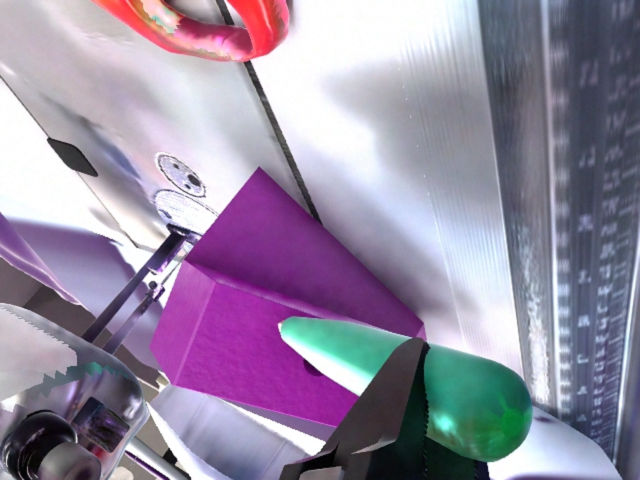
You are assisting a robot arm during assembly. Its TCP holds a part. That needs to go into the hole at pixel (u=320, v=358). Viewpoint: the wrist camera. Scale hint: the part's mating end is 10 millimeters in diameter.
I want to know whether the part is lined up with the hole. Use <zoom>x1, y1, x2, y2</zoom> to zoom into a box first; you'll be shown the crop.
<zoom>150, 210, 380, 440</zoom>
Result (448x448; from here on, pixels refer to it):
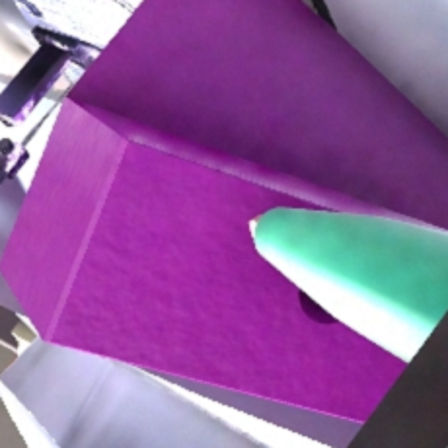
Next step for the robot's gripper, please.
Swing the part's back end 4° left and 4° down in the image, pivoting on its leading end. Move the part 14.5 mm right and 13.4 mm down in the image. Then push it straight in.
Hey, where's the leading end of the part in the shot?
(252, 223)
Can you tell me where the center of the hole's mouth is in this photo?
(331, 289)
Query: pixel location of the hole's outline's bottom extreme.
(331, 324)
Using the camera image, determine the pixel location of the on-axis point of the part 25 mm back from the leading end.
(328, 254)
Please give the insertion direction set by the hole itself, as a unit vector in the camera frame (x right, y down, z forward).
[-0.41, -0.13, 0.90]
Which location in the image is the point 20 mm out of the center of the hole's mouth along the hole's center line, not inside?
(387, 329)
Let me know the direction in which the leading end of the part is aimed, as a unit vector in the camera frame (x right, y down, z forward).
[-0.47, -0.06, 0.88]
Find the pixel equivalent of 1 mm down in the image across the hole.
5.9
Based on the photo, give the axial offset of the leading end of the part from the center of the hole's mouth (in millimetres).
2.3
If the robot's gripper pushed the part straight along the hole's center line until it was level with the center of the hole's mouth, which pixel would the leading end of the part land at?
(247, 219)
